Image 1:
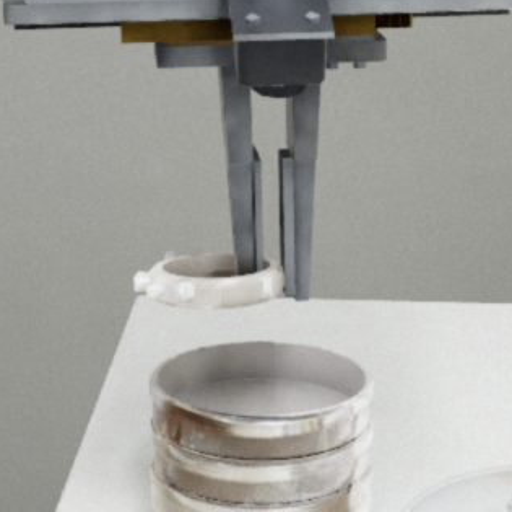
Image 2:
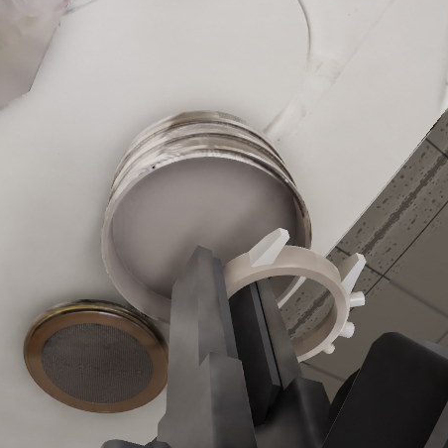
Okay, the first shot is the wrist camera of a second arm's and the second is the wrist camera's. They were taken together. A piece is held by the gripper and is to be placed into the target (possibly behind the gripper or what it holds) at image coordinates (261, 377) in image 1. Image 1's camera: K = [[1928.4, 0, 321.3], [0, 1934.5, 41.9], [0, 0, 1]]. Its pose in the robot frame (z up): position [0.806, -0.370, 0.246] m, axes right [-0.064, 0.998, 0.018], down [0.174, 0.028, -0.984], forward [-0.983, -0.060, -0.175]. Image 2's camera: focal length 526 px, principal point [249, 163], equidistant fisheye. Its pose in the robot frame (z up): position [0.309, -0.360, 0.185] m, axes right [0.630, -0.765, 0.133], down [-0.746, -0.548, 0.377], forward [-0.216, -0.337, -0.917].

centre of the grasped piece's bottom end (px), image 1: [216, 295]
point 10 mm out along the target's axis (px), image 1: [261, 345]
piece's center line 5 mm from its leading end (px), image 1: [216, 278]
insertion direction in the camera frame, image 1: [-0.02, 0.98, 0.18]
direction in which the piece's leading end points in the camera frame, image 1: [0.02, 0.99, 0.10]
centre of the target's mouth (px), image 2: [207, 249]
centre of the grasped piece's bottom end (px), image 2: [273, 300]
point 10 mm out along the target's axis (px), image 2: [209, 266]
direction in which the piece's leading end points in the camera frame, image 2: [-0.11, -0.45, 0.88]
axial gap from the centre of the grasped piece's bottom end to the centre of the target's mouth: 29 mm
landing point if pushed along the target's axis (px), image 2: [258, 246]
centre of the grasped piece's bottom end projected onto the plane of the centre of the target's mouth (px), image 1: [216, 387]
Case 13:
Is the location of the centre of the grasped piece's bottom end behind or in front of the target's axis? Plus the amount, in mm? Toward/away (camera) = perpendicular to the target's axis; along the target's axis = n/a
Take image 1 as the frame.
in front, 9 mm
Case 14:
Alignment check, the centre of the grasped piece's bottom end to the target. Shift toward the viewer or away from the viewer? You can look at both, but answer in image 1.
away
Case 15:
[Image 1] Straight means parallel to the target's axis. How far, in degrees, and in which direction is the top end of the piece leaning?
1.8° to the left
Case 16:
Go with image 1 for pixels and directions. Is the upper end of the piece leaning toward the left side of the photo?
Yes
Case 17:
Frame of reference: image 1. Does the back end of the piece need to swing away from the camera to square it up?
No
